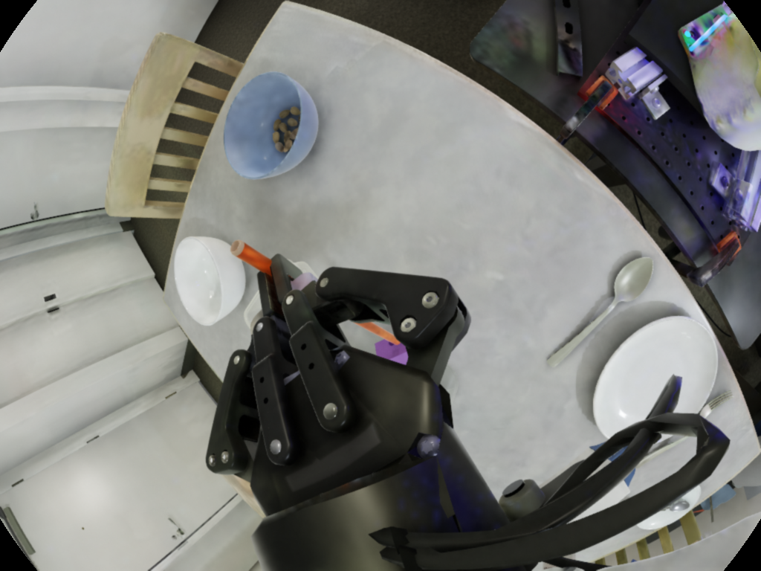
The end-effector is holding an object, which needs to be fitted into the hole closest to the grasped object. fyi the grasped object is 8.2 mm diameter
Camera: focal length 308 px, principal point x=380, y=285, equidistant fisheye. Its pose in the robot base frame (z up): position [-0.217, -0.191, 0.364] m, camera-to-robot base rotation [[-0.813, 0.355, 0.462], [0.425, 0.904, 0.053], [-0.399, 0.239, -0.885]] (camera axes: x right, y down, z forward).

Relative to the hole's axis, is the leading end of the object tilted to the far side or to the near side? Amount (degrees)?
16 degrees to the far side
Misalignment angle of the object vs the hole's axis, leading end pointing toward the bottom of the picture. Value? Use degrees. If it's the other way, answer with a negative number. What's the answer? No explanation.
-1
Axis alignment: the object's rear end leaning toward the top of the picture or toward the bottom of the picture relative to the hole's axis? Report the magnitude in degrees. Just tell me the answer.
1 degree down
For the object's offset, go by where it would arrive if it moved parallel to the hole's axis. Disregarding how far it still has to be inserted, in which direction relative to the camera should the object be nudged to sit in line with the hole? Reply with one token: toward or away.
away
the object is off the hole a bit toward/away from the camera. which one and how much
toward, 14.6 mm
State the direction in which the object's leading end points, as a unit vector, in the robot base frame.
[0.20, 0.52, -0.83]
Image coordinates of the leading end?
x=397, y=341
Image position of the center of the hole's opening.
x=391, y=342
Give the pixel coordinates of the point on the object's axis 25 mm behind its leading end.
x=388, y=336
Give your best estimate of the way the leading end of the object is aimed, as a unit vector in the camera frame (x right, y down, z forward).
[0.39, 0.35, 0.85]
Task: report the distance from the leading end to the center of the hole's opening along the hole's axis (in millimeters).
10.6
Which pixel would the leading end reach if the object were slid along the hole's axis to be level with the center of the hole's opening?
x=402, y=344
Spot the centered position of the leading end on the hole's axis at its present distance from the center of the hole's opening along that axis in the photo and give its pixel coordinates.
x=386, y=339
